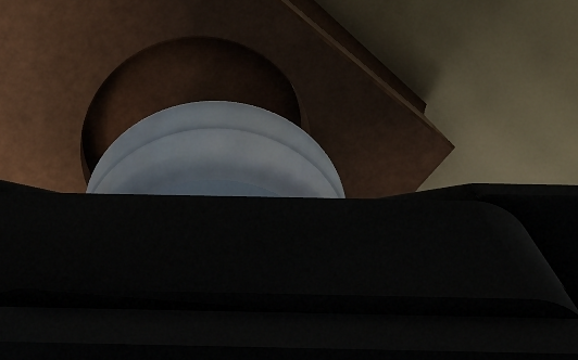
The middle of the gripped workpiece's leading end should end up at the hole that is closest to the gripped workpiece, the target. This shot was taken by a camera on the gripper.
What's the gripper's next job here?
Swing the gripped workpiece's tail end 7° right and 9° closer to the camera, pivoting on its leading end. Then push it straight in.
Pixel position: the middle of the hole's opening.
[196, 149]
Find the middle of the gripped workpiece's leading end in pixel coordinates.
[214, 218]
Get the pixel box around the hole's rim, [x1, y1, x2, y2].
[81, 36, 310, 257]
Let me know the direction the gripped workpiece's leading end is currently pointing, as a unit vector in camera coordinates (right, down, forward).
[0.02, -0.45, 0.89]
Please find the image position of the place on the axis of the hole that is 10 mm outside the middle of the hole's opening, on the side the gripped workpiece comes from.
[199, 165]
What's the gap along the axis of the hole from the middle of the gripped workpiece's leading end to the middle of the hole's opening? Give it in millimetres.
38.2 mm
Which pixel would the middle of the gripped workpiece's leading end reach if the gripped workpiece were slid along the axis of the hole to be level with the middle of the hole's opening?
[197, 151]
